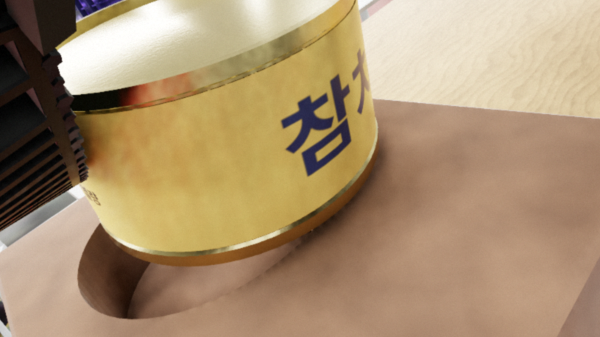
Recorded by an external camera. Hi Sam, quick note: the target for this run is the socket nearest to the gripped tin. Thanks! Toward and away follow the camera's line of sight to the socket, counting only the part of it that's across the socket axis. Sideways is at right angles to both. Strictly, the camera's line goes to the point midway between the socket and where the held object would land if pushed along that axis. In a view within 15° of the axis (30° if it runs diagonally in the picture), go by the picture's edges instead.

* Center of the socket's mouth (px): [211, 196]
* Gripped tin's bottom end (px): [238, 153]
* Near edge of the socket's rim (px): [247, 282]
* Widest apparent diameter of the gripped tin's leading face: 289 px
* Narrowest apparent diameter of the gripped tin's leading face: 160 px
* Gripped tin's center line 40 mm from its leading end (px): [186, 9]
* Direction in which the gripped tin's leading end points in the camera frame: [0.23, 0.83, 0.51]
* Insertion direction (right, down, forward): [0.36, 0.84, 0.41]
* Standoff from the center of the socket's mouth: 7.6 mm
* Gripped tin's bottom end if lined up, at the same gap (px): [198, 174]
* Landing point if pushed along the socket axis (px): [249, 175]
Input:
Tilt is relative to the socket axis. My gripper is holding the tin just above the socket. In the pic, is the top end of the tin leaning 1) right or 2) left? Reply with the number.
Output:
1
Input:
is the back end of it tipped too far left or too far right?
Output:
right
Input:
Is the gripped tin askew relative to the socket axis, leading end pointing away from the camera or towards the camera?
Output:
Away
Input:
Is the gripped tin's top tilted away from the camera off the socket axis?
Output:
No
